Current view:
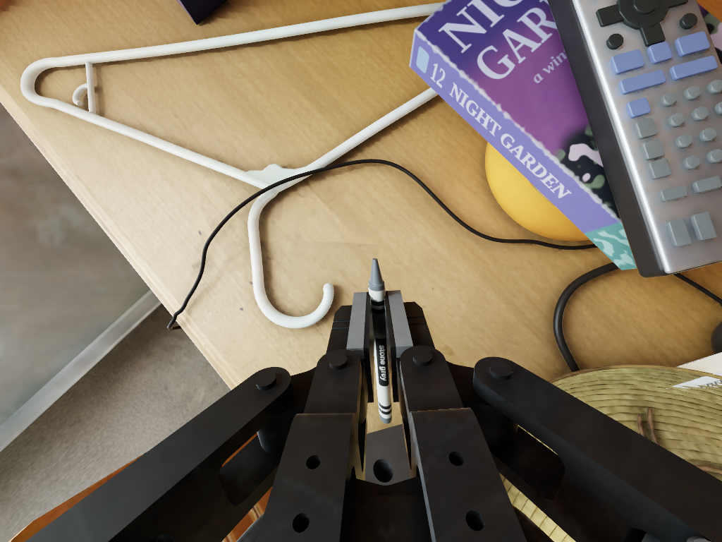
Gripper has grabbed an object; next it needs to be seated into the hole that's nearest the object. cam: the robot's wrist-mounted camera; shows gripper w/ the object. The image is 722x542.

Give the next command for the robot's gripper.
Swing the object's back end 6 degrees to the far side, pivoting on its leading end. Shift the object 3 mm left and 9 mm to the near side. Then push it straight in.

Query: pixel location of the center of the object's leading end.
(385, 417)

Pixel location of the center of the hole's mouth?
(383, 470)

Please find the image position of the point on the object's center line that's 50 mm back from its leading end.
(380, 340)

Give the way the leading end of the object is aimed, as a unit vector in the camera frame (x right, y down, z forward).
[0.09, 0.88, 0.47]

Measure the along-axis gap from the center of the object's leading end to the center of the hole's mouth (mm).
25 mm

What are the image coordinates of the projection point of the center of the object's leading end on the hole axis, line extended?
(380, 434)
